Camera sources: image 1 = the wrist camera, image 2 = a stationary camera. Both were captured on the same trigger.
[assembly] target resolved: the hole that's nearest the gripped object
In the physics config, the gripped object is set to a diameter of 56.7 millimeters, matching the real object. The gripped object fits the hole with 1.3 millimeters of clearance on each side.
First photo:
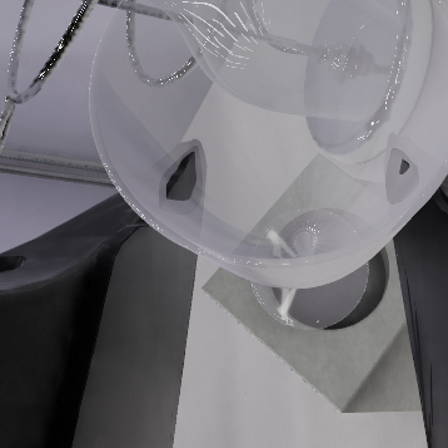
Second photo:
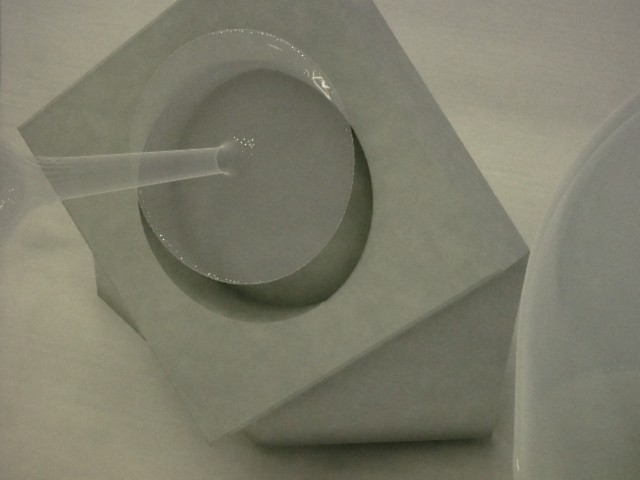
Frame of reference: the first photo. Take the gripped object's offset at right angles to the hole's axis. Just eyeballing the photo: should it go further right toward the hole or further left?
It should go further right.

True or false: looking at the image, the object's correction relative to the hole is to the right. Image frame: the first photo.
True

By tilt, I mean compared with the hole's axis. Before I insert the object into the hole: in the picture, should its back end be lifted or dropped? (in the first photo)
Lifted

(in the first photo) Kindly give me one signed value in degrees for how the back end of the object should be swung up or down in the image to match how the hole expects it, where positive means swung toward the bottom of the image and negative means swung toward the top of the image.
-5°

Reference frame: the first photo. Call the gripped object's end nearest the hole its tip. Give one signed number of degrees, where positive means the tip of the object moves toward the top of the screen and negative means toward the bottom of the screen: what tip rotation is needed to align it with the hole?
-5

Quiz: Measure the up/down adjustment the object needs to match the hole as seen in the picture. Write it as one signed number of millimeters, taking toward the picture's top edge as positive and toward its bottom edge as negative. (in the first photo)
+2.0 mm
